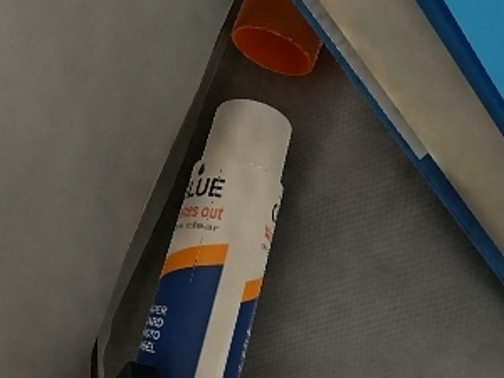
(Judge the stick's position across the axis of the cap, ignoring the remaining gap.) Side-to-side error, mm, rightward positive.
3 mm
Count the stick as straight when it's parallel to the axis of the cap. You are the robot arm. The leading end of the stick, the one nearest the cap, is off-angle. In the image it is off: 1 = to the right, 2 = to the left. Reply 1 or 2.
2
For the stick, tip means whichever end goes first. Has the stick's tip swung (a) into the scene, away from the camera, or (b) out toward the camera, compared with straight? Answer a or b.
a
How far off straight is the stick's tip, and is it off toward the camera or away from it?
17°, away from the camera
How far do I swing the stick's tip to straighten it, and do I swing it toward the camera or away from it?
17°, toward the camera
